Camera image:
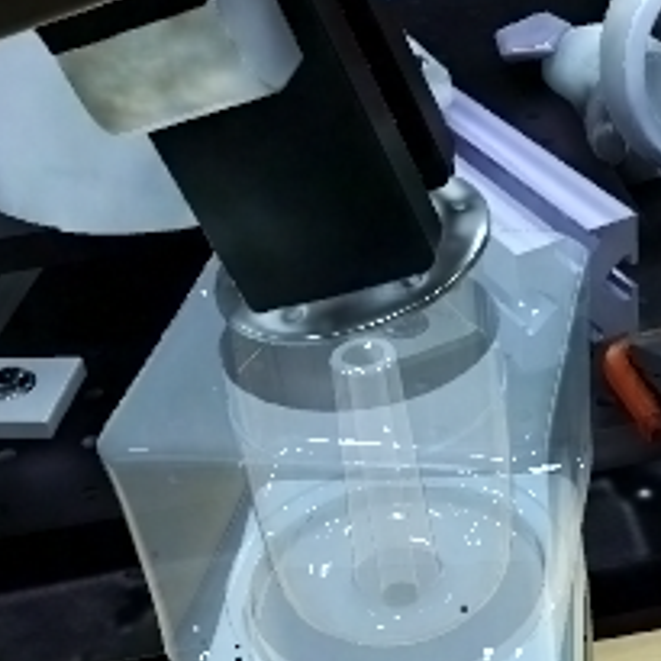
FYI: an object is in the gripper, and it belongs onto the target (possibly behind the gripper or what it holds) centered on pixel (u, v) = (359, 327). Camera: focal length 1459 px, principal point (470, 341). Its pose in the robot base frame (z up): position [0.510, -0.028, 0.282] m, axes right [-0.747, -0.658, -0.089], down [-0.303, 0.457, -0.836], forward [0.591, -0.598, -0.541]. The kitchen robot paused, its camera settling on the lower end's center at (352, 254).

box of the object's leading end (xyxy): [216, 173, 491, 346]
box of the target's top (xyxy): [83, 225, 589, 463]
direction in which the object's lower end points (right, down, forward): [0.25, 0.77, 0.59]
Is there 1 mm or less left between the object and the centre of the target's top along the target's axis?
no
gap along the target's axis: 7.0 mm
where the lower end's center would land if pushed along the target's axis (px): (361, 308)
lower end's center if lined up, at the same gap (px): (350, 273)
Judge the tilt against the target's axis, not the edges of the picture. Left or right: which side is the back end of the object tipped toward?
Left
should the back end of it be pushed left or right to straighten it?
right
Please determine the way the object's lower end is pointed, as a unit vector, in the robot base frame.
[-0.07, -0.17, -0.98]
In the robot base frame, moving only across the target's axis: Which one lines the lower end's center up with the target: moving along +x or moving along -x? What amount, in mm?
2.7 mm -x
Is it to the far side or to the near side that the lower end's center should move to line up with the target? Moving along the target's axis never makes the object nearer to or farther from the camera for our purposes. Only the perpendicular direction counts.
near side
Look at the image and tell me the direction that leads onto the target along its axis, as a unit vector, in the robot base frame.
[0.00, 0.00, -1.00]
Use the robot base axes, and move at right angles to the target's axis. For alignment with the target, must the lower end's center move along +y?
yes
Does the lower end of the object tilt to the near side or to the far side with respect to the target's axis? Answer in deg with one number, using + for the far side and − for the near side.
3
